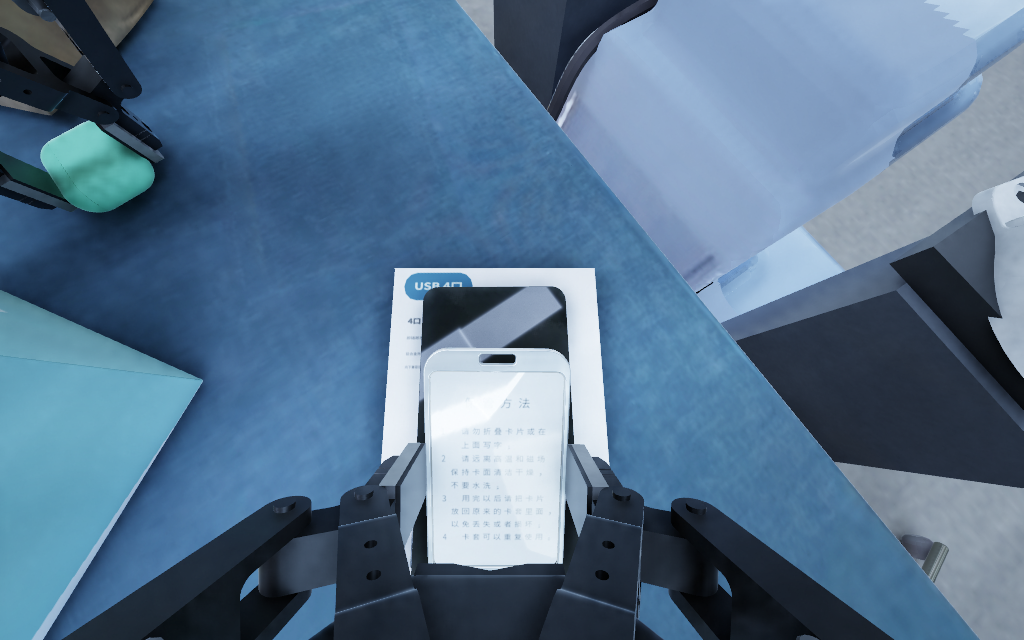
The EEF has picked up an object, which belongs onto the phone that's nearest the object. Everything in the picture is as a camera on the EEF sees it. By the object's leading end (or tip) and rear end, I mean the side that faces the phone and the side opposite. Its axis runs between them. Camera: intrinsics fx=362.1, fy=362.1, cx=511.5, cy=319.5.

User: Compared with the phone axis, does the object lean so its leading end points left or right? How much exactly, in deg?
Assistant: Right, 1°
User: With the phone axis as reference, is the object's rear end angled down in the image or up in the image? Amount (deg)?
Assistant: Down, 24°
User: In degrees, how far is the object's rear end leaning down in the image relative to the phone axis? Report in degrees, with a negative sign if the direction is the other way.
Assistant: 24
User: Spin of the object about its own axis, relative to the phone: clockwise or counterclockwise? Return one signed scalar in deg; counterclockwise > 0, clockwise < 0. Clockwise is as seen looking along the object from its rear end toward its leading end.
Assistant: -1
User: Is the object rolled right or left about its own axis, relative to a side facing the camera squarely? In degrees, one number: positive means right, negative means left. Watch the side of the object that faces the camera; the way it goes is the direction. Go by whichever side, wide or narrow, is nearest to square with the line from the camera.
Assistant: -2
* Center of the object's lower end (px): (496, 462)
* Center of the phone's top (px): (496, 455)
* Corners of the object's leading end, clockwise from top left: (424, 346), (570, 348), (561, 565), (429, 565)
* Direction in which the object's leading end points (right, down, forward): [-0.02, -0.16, 0.99]
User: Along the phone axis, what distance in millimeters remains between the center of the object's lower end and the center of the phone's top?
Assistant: Can't tell exactly from nearly end-on: probably 8 to 26 mm. A side view would settle it.
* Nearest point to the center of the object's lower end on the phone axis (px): (495, 460)
